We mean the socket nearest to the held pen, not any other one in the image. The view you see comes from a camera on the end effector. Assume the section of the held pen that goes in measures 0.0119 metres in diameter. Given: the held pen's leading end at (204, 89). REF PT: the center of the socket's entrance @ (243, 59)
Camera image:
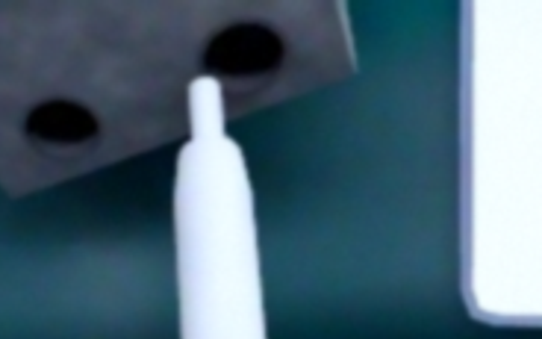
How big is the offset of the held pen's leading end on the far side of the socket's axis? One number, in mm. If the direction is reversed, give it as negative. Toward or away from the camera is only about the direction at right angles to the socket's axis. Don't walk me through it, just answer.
-2.5

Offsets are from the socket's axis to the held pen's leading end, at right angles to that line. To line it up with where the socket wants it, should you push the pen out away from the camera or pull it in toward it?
Push out

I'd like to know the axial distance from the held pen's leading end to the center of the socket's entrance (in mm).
8.4 mm

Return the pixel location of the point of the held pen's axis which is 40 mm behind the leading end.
(219, 301)

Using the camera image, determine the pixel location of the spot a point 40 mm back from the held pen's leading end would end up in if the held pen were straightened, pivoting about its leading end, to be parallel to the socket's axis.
(219, 298)

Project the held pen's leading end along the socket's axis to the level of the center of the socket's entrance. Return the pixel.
(201, 52)

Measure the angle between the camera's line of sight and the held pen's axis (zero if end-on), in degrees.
44.4 degrees

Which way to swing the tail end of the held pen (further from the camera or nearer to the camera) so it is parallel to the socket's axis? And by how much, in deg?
nearer, 1.3 degrees

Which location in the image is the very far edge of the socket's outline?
(245, 91)

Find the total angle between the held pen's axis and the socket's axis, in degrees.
1.3 degrees
